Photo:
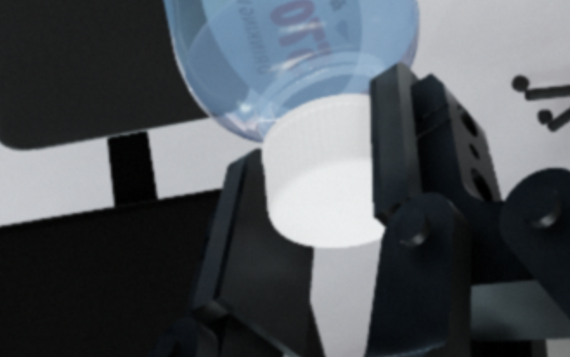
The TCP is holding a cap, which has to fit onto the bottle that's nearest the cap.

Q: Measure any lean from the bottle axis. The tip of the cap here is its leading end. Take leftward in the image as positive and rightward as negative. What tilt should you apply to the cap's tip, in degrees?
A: 8°
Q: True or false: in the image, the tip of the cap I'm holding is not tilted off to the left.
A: True
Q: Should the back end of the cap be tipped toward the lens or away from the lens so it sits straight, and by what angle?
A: Away from the lens, 10°
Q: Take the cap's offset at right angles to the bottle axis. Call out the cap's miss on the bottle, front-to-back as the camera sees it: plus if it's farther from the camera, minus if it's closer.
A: -1.9 mm
